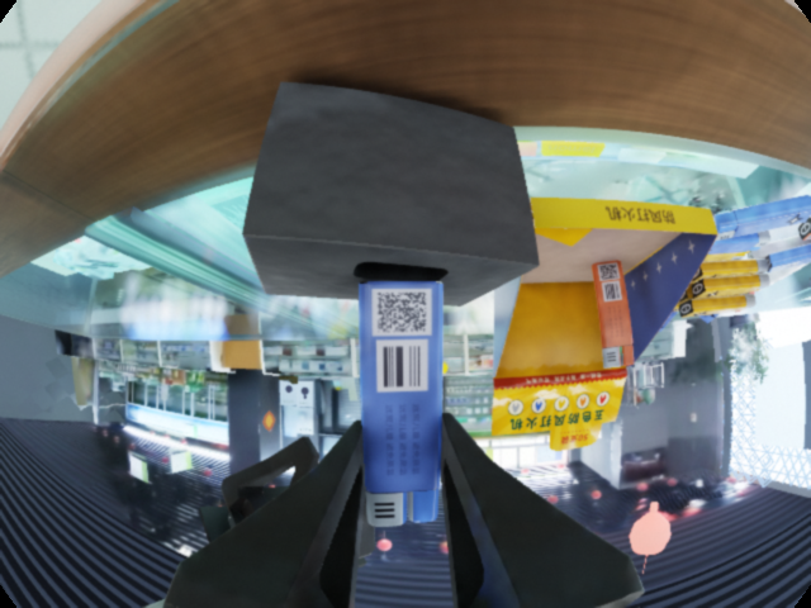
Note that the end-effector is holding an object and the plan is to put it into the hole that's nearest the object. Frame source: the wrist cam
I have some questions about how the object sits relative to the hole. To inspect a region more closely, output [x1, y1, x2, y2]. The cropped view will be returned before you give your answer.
[160, 208, 560, 608]
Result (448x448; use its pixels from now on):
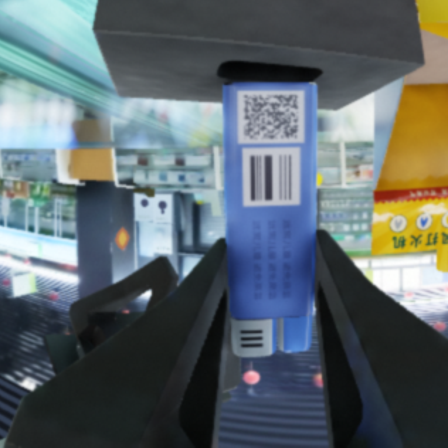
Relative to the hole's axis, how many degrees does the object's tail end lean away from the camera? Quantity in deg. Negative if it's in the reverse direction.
15
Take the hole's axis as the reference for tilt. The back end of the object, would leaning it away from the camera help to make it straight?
No
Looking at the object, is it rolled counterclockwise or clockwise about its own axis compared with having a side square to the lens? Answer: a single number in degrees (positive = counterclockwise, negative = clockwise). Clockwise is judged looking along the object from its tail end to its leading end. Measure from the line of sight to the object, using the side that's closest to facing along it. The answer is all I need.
-5
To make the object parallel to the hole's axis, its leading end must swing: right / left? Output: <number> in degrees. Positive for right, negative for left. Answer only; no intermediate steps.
0
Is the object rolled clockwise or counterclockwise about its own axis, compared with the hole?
counterclockwise
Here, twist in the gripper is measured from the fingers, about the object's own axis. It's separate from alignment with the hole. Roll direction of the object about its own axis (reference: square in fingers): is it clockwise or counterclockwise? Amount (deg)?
clockwise, 6°
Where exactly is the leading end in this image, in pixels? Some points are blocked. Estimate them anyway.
[269, 83]
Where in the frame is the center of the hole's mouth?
[269, 73]
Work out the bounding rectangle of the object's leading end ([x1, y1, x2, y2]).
[221, 82, 319, 84]
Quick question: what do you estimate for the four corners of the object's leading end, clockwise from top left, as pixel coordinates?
[221, 82], [319, 82], [310, 84], [223, 84]
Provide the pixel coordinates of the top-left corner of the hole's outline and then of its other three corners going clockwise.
[222, 59], [328, 69], [307, 85], [214, 77]
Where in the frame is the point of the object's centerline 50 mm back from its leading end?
[270, 259]
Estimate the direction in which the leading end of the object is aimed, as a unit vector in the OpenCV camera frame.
[-0.01, -1.00, -0.02]
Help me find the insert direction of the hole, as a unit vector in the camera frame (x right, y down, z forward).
[-0.01, -0.97, 0.23]
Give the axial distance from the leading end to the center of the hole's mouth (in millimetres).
2.8 mm
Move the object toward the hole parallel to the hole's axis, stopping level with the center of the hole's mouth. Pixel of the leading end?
[269, 73]
